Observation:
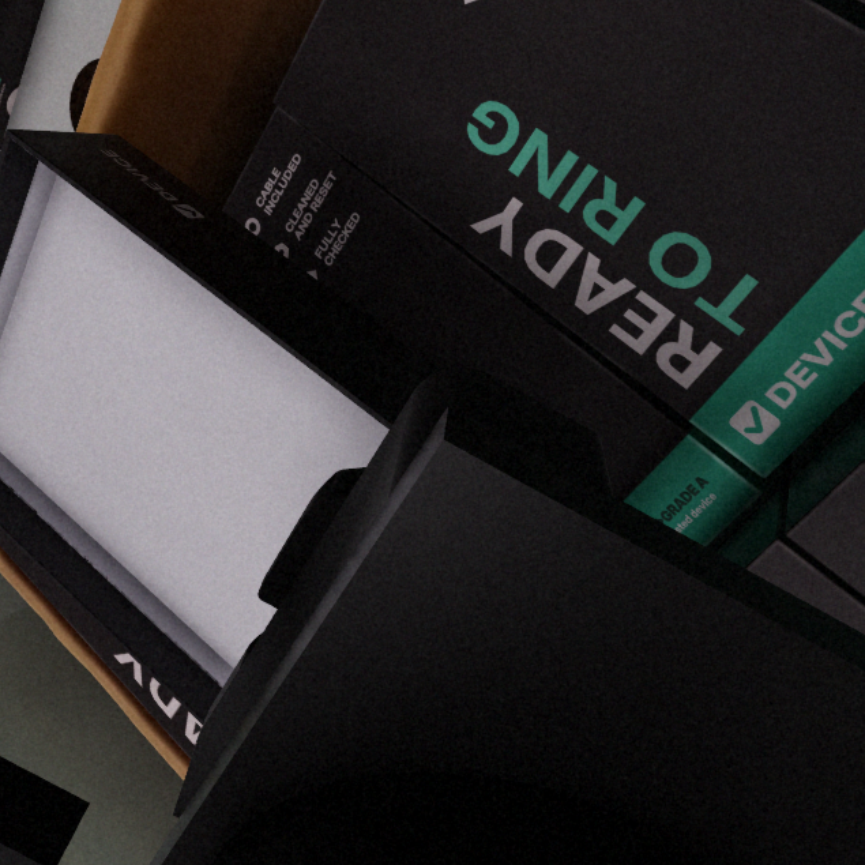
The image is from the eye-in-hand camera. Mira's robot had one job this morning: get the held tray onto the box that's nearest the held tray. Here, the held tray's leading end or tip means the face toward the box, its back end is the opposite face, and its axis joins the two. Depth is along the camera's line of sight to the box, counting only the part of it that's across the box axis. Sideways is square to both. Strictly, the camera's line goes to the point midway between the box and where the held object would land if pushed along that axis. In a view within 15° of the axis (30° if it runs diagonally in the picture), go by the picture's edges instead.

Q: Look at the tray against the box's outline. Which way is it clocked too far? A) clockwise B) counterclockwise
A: B
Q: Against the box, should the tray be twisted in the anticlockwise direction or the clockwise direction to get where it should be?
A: clockwise
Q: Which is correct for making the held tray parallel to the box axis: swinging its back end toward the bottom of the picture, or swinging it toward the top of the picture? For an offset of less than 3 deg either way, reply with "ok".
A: ok
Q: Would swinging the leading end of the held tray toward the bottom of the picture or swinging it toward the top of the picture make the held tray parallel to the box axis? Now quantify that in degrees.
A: down, 1 deg
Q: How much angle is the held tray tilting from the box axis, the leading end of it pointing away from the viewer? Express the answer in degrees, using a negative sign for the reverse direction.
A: 1
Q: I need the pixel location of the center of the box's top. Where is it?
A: (408, 398)
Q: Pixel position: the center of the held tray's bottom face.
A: (303, 480)
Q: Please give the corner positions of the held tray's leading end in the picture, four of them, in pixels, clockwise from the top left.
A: (117, 133), (742, 587), (497, 843), (14, 409)
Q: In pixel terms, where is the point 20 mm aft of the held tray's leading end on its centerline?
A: (263, 506)
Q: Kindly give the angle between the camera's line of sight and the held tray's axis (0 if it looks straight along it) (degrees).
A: 36 deg
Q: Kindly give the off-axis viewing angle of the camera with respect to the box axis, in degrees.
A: 28 deg
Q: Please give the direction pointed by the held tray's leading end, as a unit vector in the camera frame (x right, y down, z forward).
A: [0.46, -0.20, 0.87]
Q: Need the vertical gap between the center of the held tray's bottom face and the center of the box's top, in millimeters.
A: 72.0 mm
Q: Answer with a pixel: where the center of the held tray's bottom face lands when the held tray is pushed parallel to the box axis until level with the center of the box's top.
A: (413, 414)
